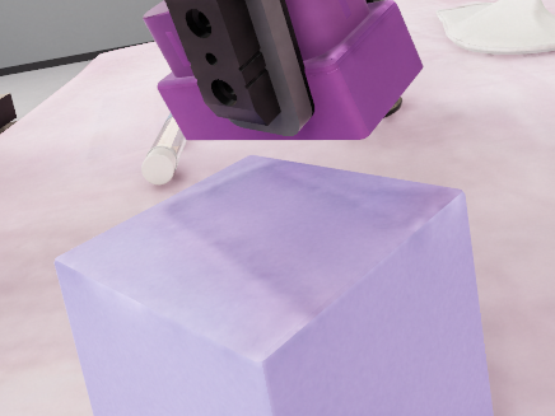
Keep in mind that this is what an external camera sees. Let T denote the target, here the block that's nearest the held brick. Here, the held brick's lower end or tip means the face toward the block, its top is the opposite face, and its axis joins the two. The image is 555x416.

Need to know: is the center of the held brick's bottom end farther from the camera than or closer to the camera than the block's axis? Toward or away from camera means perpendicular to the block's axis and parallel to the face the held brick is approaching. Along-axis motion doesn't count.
farther

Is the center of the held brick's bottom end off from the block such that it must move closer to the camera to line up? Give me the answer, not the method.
yes

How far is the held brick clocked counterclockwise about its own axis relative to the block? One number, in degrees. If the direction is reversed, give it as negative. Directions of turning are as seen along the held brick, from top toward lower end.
+1

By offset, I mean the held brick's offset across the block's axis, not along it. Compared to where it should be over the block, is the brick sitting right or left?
right

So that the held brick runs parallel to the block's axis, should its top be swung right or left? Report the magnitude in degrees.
16° right

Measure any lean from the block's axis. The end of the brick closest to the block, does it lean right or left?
It leans right.

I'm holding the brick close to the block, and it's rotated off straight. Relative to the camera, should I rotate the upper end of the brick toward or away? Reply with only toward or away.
away

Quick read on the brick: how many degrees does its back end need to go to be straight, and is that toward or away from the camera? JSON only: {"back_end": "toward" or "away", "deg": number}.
{"back_end": "away", "deg": 7}
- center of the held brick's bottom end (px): (294, 106)
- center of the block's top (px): (255, 223)
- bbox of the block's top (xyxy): [50, 152, 466, 368]
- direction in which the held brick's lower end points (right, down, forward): [0.44, 0.86, 0.27]

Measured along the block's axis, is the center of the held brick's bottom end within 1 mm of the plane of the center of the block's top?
no
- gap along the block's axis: 19.9 mm
